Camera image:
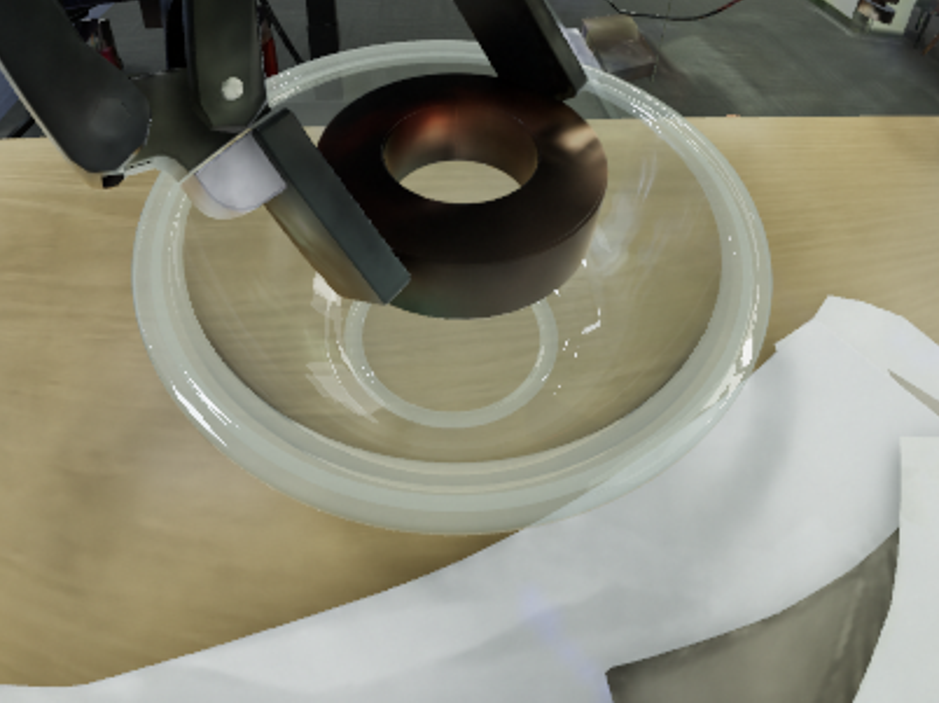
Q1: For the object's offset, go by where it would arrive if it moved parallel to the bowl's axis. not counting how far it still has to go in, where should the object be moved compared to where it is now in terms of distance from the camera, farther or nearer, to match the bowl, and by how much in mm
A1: farther, 15.2 mm

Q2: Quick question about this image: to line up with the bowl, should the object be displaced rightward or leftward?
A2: It should be displaced leftward.

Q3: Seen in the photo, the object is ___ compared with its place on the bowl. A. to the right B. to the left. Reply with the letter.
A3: A

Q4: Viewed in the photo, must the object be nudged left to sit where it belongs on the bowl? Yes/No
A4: Yes
